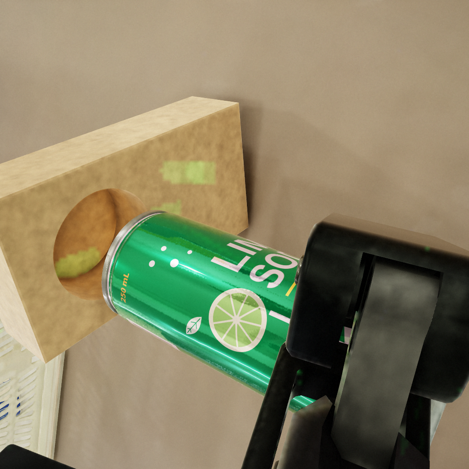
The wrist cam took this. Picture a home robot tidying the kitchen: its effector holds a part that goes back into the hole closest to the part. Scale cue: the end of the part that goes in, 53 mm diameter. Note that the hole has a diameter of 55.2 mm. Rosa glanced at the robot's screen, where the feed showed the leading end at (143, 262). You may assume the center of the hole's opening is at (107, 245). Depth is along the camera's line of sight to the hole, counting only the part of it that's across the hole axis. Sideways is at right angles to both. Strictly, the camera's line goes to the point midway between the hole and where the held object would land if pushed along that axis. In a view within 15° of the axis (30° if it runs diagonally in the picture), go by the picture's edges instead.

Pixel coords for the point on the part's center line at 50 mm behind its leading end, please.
(234, 303)
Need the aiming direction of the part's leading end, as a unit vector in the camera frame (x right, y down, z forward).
[-0.82, -0.31, 0.48]
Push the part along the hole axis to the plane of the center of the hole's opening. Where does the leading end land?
(114, 249)
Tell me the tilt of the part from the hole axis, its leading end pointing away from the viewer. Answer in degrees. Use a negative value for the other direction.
-8
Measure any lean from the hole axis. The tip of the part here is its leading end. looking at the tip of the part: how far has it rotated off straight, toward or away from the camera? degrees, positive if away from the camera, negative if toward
-8°
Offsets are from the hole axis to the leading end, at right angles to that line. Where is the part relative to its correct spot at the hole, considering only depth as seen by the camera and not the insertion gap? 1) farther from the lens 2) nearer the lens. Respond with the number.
1
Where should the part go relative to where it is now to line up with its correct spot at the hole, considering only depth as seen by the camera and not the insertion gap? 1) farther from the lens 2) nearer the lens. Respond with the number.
2
